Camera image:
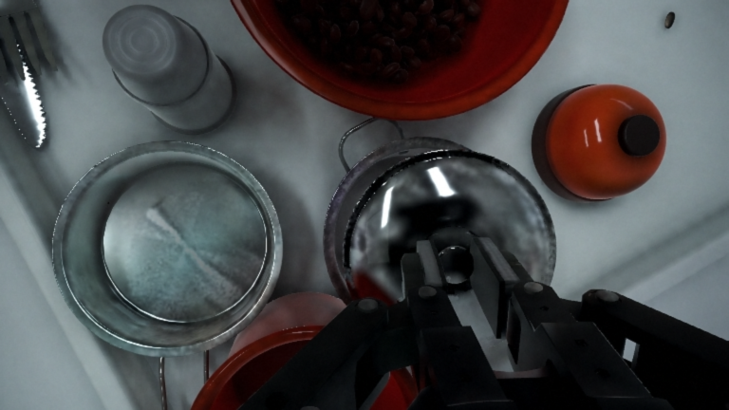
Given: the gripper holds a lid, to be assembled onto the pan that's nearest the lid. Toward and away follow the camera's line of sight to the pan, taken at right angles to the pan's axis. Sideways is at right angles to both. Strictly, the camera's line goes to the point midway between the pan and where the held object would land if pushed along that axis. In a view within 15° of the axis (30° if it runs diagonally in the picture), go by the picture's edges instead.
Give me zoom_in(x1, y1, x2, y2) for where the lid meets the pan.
zoom_in(230, 40, 600, 410)
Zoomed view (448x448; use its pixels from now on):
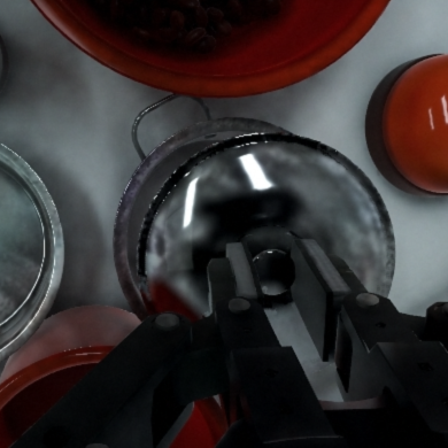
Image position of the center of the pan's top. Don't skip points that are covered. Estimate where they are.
(236, 241)
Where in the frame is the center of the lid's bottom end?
(265, 261)
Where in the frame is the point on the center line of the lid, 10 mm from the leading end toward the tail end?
(271, 270)
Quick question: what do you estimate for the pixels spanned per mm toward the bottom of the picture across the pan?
2.5
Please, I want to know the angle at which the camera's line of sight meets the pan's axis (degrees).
19
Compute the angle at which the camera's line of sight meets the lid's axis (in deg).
20
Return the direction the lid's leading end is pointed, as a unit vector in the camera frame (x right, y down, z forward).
[0.00, -0.15, 0.99]
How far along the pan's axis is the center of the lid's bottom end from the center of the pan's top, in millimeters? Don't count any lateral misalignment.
25.0 mm
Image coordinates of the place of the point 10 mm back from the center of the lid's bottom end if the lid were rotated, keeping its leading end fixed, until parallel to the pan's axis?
(276, 266)
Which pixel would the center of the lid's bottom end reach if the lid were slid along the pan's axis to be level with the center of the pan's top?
(242, 252)
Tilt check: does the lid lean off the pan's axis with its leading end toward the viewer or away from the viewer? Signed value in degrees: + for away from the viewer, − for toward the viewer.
6
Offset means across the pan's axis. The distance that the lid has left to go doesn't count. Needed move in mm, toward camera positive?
3.8 mm
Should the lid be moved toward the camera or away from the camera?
toward the camera
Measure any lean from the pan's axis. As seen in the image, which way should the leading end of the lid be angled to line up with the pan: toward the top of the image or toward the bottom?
bottom
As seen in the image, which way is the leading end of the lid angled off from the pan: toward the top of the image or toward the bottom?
top
